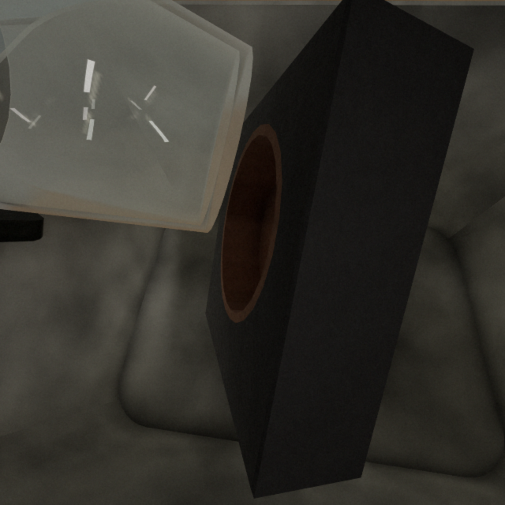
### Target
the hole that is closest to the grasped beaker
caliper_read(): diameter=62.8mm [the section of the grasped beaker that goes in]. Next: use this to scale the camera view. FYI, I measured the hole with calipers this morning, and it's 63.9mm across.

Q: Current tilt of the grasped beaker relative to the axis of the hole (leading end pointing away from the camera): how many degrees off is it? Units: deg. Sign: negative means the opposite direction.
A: -1
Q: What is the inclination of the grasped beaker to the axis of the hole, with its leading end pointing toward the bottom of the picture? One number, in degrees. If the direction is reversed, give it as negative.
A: 3
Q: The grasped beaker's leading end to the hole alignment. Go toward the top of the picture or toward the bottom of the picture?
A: down
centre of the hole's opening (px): (241, 225)
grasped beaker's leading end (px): (223, 149)
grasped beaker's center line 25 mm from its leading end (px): (148, 126)
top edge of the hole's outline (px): (258, 135)
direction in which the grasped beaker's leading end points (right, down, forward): [0.94, 0.18, 0.30]
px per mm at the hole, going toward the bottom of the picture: 2.6
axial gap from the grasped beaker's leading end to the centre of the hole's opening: 10.7 mm
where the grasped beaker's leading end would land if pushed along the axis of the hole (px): (251, 156)
